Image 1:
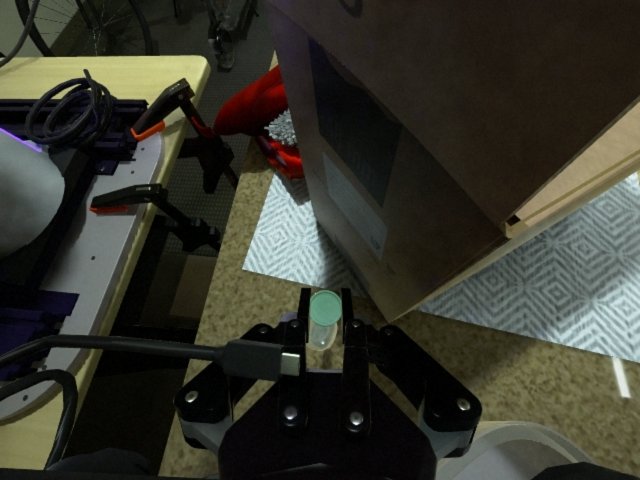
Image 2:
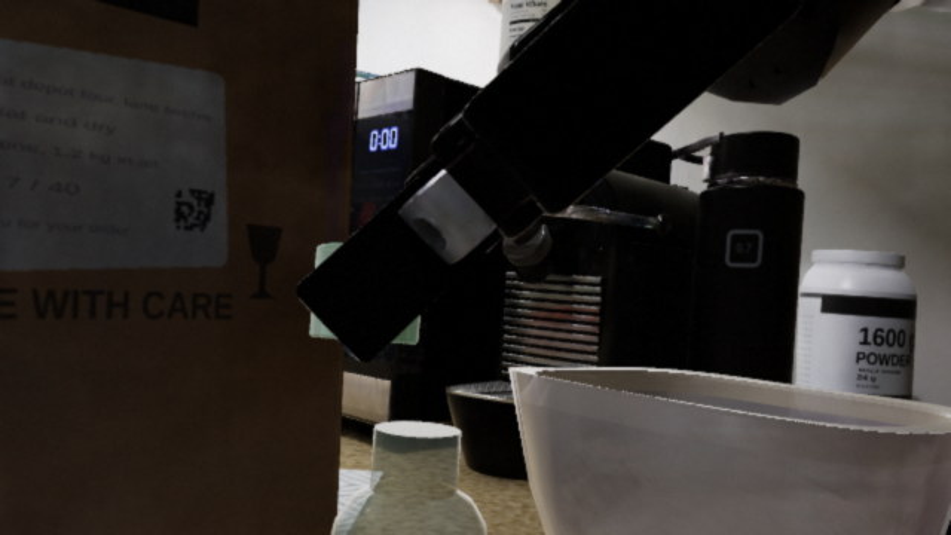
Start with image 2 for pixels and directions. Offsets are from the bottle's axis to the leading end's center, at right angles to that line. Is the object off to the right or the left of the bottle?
It's off to the left.
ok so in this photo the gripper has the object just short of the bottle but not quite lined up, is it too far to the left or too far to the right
too far to the left
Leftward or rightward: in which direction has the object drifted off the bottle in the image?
Leftward
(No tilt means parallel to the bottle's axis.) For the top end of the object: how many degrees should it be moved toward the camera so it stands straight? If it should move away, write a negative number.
+4°
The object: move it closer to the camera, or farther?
Closer
